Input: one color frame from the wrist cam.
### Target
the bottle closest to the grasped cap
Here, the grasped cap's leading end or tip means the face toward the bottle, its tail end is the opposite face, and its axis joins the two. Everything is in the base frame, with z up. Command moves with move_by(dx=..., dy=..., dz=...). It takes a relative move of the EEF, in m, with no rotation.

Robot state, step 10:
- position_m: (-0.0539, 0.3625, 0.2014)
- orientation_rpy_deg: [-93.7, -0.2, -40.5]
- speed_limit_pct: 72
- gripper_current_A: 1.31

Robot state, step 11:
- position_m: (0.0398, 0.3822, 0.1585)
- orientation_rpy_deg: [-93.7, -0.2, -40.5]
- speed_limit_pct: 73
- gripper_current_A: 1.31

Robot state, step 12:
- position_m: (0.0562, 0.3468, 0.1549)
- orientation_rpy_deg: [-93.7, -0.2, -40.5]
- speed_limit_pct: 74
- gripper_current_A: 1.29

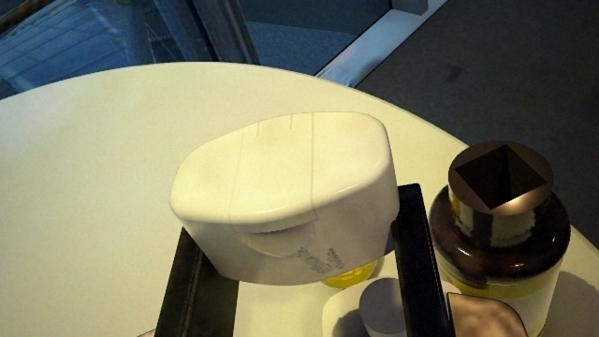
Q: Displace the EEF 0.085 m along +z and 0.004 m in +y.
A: move_by(dx=0.0000, dy=0.0040, dz=0.0850)

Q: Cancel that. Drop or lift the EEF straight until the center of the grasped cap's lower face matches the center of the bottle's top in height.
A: move_by(dx=0.0000, dy=0.0000, dz=-0.0459)

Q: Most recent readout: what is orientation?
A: [-93.7, -0.2, -40.5]
